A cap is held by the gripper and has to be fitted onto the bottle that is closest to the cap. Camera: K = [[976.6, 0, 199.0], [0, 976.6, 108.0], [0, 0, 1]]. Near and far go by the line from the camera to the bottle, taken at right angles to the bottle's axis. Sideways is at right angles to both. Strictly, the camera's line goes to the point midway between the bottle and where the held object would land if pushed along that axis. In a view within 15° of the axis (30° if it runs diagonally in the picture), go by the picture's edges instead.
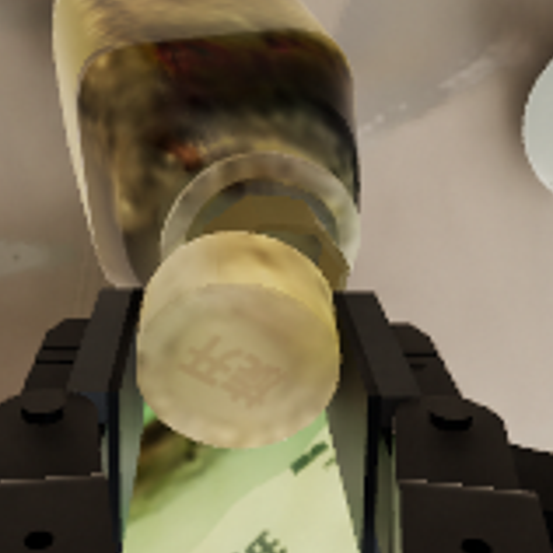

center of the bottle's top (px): (277,288)
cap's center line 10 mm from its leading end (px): (240,350)
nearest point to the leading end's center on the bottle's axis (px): (286,307)
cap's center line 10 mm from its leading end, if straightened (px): (250,349)
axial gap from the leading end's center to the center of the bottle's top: 5.7 mm
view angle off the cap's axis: 33 degrees
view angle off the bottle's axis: 34 degrees
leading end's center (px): (237,312)

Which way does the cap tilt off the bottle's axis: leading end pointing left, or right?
right

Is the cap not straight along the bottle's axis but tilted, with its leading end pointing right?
yes
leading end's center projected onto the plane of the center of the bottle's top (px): (230,293)
